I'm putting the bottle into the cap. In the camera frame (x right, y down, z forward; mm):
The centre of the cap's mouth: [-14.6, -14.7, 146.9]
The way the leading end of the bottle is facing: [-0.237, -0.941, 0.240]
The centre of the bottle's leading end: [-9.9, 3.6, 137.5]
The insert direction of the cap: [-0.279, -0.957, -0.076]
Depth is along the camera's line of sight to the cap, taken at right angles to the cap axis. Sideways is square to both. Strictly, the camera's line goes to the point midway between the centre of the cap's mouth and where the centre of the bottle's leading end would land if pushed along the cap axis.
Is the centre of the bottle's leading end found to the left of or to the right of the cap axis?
Left
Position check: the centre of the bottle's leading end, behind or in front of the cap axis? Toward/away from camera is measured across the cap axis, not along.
In front
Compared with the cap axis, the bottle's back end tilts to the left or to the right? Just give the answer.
Left
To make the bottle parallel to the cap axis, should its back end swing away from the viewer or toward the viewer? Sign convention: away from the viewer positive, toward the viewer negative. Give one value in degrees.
18
